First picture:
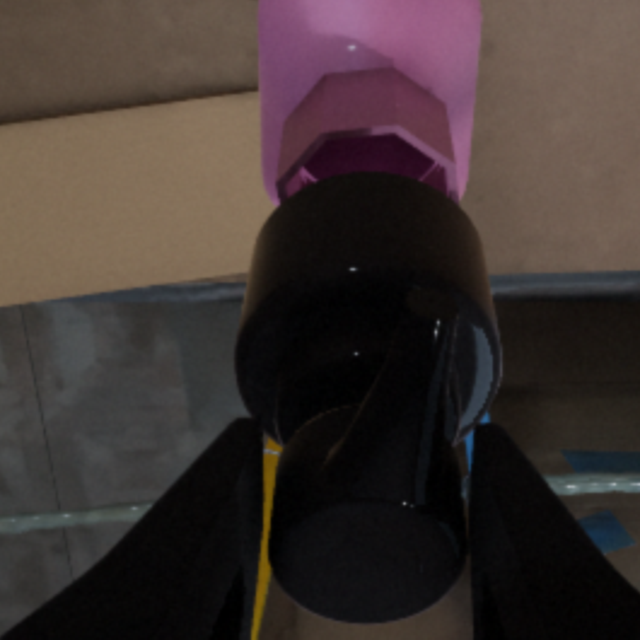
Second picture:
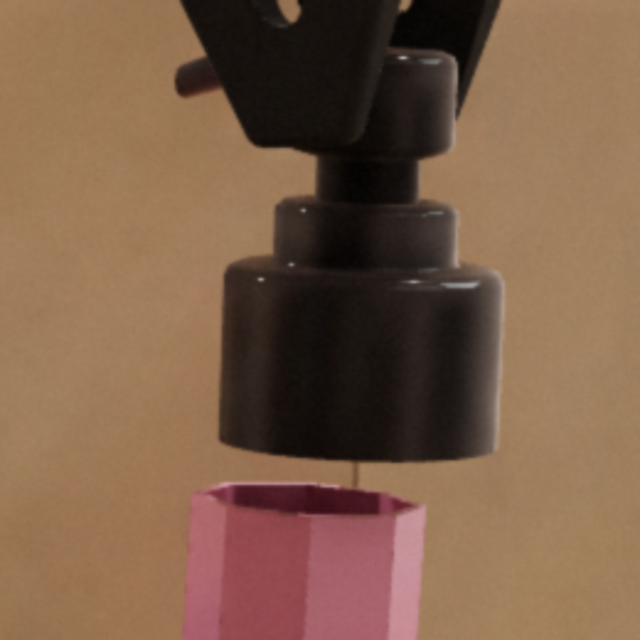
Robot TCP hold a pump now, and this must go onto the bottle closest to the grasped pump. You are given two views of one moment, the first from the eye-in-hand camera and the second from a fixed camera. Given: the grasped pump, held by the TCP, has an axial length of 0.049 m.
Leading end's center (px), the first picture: (368, 271)
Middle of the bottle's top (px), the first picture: (369, 205)
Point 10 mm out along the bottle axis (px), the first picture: (370, 245)
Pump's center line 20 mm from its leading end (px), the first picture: (368, 366)
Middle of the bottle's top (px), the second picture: (308, 498)
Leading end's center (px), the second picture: (357, 442)
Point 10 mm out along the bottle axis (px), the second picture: (313, 421)
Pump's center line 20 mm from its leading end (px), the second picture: (363, 284)
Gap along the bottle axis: 8.0 mm
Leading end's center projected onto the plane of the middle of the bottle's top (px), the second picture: (353, 505)
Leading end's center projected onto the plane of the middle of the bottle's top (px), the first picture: (368, 239)
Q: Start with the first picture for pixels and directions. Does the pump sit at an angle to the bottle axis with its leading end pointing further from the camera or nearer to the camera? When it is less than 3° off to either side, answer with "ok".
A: ok
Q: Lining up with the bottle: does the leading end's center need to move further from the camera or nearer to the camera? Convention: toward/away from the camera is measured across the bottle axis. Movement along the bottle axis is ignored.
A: Nearer
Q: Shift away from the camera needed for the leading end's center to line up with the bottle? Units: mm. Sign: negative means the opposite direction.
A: -6.5
